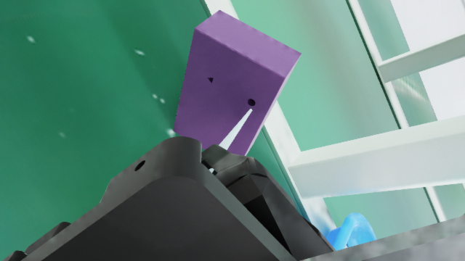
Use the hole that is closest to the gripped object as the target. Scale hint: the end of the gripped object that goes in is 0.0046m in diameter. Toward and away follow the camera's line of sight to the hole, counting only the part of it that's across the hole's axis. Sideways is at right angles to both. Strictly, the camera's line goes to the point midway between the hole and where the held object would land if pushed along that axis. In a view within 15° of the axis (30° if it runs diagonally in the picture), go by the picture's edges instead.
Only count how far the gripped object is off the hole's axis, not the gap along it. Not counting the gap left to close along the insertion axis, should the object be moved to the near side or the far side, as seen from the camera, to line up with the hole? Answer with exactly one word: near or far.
far
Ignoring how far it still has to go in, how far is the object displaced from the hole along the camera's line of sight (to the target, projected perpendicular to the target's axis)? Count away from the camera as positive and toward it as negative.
-4.6 mm
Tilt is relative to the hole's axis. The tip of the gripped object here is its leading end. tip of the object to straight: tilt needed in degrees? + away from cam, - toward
+15.9°
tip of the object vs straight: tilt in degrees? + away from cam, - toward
-15.9°
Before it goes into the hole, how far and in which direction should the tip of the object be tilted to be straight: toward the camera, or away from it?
15.9° away from the camera
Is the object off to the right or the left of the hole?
It's off to the right.
